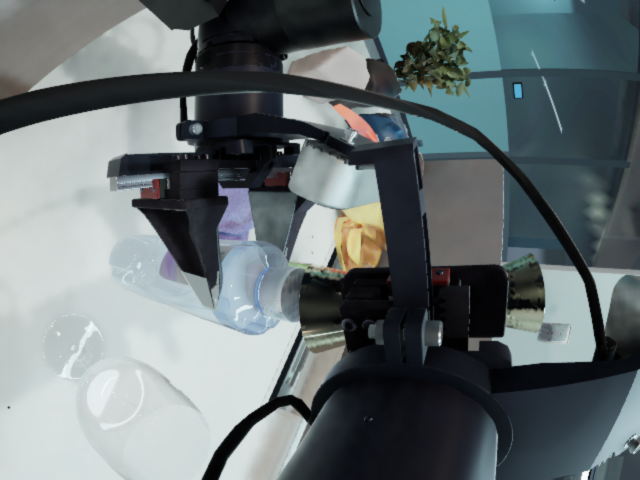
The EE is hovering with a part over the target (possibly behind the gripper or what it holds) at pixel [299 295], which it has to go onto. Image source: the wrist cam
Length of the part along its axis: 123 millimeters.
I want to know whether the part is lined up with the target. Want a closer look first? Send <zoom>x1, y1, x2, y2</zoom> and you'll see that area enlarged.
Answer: <zoom>260, 240, 390, 370</zoom>
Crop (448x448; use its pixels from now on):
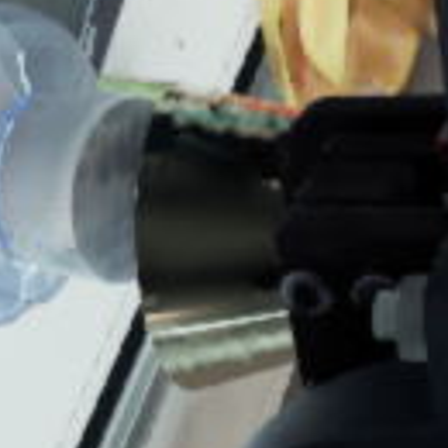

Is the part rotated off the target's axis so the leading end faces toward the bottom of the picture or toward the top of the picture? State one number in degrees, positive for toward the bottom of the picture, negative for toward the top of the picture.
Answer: +11

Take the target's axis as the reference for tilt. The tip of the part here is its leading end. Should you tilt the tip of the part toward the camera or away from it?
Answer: away

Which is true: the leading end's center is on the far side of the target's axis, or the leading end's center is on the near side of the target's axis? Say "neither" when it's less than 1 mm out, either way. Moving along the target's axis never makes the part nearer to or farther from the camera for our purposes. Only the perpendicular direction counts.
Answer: Far side

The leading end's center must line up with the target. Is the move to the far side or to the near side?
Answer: Near side
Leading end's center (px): [194, 237]
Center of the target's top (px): [135, 192]
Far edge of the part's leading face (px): [241, 248]
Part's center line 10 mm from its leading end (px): [251, 235]
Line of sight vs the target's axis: 55°
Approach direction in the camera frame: [-0.84, -0.04, 0.54]
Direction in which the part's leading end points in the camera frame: [-0.94, 0.09, 0.32]
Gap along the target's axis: 12 mm
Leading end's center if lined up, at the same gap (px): [191, 201]
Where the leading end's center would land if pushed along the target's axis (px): [139, 226]
